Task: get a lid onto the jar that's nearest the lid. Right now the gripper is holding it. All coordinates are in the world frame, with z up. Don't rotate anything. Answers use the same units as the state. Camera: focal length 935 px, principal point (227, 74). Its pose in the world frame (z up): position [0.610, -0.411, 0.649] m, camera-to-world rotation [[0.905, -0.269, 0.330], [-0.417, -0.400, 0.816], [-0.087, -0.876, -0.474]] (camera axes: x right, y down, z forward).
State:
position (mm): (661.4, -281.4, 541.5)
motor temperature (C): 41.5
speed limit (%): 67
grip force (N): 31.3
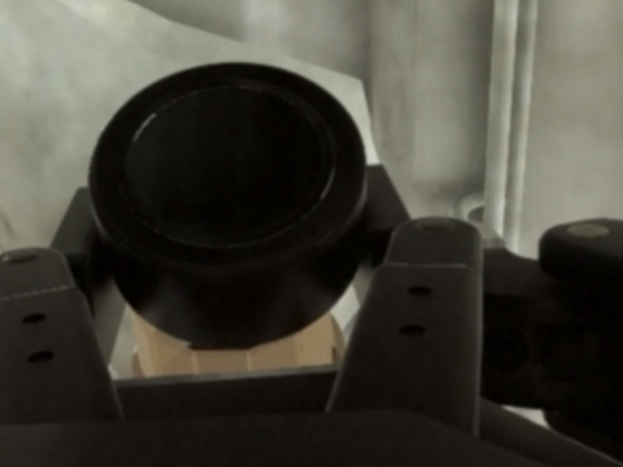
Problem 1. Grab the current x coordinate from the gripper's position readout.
661.4
